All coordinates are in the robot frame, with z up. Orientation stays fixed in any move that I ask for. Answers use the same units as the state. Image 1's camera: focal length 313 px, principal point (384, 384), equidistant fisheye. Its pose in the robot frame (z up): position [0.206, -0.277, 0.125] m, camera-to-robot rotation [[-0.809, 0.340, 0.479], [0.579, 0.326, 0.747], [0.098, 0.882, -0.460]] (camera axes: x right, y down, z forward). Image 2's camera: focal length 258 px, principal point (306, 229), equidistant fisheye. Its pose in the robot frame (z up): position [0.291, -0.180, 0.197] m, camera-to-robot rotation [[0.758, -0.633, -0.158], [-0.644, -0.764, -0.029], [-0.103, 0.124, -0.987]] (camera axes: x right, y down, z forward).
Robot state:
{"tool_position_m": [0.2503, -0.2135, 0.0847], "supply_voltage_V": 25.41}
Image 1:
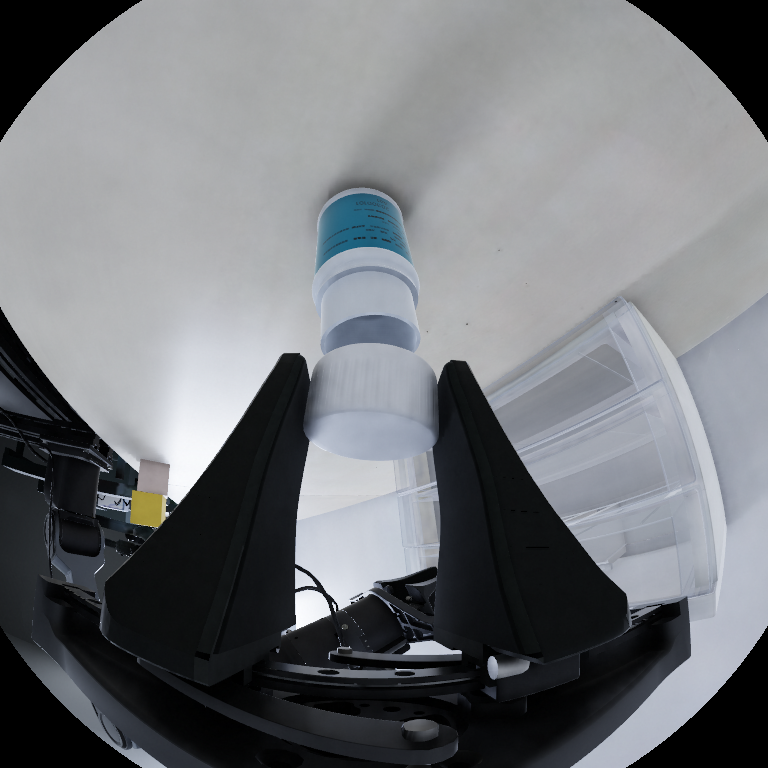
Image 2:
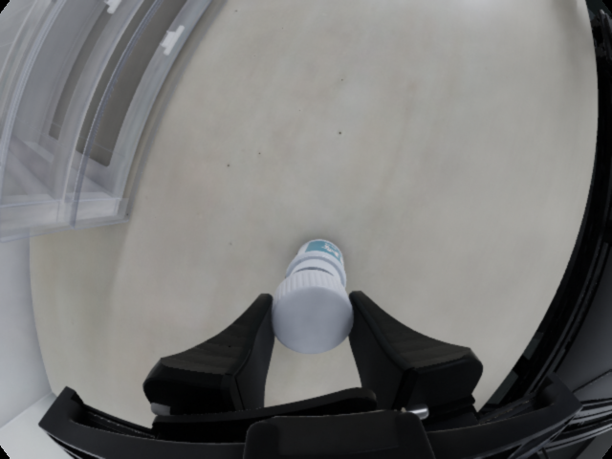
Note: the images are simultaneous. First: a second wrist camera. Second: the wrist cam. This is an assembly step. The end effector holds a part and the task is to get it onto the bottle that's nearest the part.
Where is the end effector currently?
[0.2503, -0.2135, 0.0847]
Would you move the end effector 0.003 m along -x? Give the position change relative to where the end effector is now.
[-0.0030, 0.0000, 0.0000]
